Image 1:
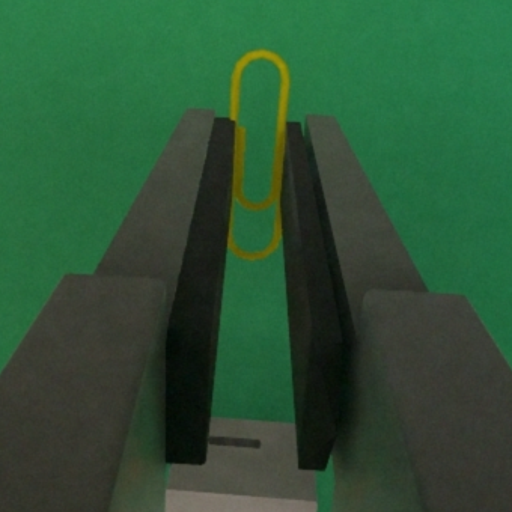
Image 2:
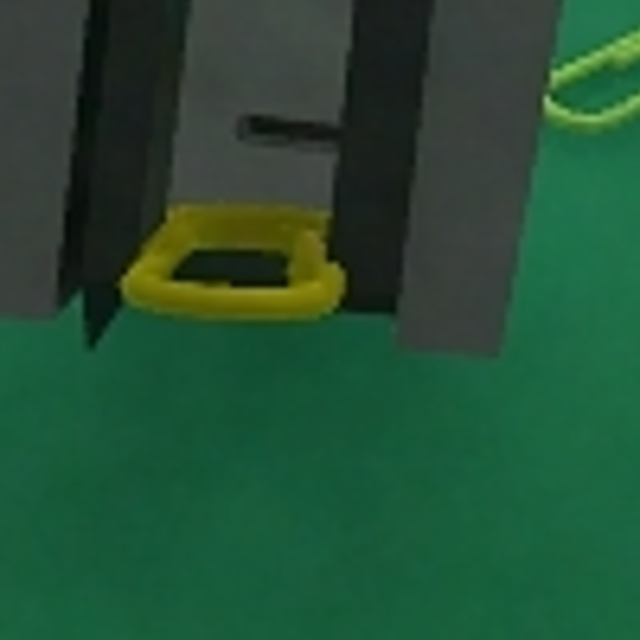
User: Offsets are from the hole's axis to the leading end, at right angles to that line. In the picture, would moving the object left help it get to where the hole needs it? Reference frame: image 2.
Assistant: No
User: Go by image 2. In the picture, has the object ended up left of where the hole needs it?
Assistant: Yes
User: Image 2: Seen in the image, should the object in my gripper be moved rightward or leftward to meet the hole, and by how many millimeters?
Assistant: Rightward, 0.8 mm
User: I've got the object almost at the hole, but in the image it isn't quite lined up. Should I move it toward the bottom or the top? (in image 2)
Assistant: top
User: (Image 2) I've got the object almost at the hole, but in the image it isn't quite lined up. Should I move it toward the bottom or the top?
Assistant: top
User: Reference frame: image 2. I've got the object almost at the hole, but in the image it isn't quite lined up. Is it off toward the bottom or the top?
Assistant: bottom
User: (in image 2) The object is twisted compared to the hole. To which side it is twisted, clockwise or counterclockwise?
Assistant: Counterclockwise
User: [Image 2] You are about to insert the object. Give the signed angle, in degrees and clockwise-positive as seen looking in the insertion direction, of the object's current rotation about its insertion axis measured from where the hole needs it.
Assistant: -3°
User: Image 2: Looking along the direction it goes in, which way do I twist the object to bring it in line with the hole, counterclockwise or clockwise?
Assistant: Twist it 3° clockwise.
